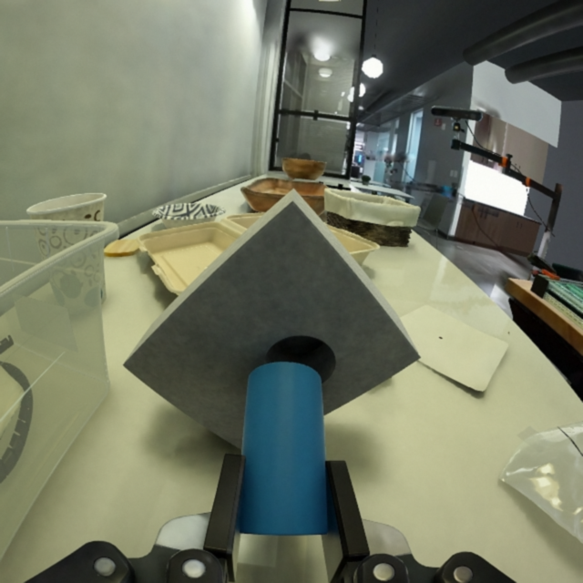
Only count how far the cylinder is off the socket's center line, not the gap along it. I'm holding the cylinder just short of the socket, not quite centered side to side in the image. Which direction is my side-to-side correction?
Rightward.
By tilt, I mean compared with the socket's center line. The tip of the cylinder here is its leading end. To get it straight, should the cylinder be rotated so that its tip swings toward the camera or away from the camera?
Away from the camera
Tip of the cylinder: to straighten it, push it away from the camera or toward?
Away
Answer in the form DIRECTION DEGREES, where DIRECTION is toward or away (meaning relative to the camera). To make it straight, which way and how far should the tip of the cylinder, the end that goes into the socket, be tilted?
away 16
